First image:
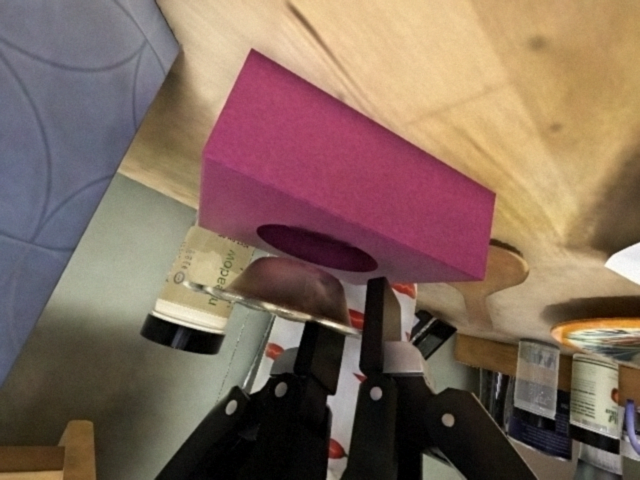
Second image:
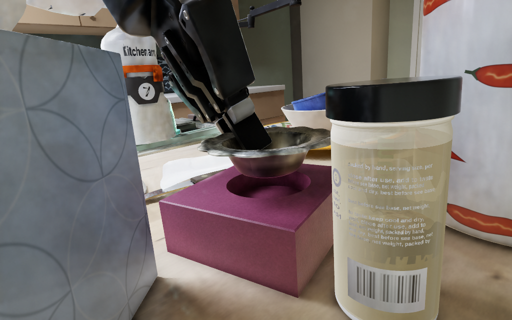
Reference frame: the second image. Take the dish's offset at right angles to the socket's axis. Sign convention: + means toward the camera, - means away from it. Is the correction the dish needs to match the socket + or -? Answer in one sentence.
The correction is -.

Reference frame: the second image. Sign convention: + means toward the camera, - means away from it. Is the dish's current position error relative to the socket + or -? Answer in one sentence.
The error is +.

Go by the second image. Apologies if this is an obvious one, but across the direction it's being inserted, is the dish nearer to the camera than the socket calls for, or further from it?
nearer

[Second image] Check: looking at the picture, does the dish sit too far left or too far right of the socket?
Too far right

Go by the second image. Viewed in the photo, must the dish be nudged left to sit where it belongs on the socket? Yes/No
Yes
